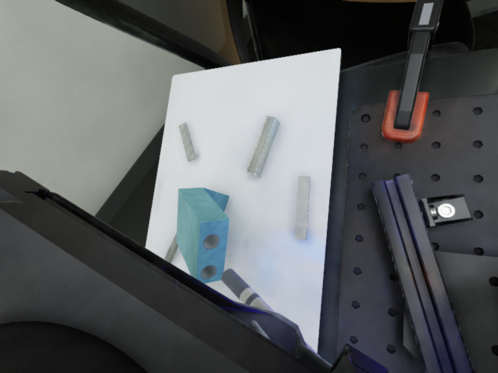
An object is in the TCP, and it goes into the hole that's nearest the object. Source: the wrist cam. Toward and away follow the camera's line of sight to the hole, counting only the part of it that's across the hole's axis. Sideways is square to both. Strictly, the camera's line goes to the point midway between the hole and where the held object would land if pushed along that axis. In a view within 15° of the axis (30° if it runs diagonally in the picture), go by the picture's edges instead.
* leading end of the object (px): (226, 274)
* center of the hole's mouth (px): (211, 241)
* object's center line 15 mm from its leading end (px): (242, 290)
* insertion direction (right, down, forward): [-0.44, -0.35, 0.83]
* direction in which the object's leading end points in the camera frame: [-0.64, -0.41, 0.65]
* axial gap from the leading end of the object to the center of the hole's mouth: 32.7 mm
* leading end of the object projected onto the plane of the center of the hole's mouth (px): (209, 245)
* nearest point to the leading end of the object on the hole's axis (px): (229, 269)
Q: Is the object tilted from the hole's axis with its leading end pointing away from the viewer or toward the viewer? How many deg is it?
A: 13° toward
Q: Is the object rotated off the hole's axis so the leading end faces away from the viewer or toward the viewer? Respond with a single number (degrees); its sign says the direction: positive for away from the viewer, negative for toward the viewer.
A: -13
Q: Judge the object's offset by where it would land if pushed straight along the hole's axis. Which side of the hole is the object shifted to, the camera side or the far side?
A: The far side, 2.0 mm.
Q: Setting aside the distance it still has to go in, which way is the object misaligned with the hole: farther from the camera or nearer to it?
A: Farther
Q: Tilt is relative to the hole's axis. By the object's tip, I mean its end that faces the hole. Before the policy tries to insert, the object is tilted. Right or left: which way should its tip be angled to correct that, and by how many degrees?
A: Right, 10 degrees
